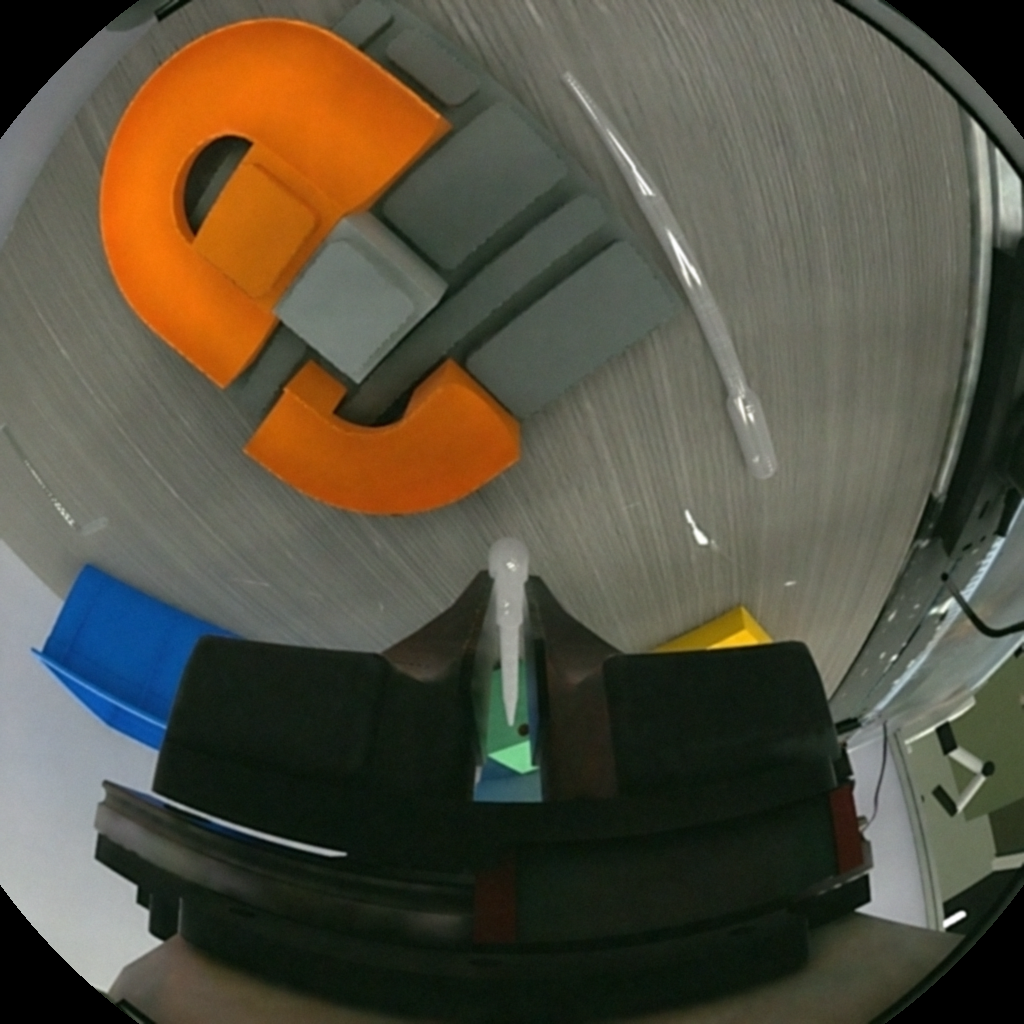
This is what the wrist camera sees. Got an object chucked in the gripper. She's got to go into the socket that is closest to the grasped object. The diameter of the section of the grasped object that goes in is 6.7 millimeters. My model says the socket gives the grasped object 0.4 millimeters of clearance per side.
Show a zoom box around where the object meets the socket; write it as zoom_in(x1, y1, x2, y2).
zoom_in(450, 670, 550, 770)
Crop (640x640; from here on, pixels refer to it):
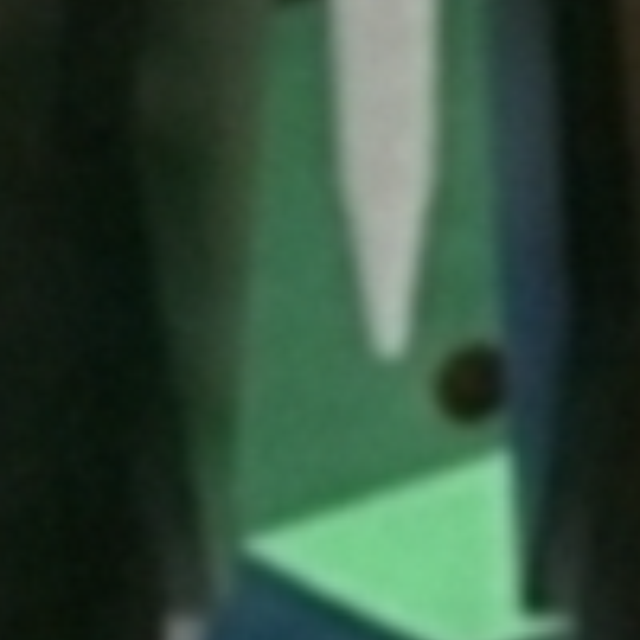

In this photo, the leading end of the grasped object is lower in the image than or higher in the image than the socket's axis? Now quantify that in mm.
Higher, 4.3 mm

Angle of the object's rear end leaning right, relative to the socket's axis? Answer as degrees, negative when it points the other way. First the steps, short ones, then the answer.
Leading end at [388, 343]
50 mm back along its center line: [386, 130]
If it were straight, that would be at [121, 144]
The difference has a component of 242.8 px right
At about 11.88 px/mm, that's 242.8 / 11.88 = 20.4 mm
Its rear end leans asin(20.4 / 50) = 24° that way, so its leading end points left
Final answer: 24
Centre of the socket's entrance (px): [474, 383]
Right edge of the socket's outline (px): [513, 377]
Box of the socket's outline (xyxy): [436, 345, 512, 422]
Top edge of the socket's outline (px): [474, 346]
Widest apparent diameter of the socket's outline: 81 px
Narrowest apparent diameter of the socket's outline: 71 px
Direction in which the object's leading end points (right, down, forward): [0.00, 0.73, 0.68]
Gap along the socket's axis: 2.4 mm
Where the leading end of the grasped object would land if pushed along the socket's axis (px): [399, 351]
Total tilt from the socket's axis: 24°
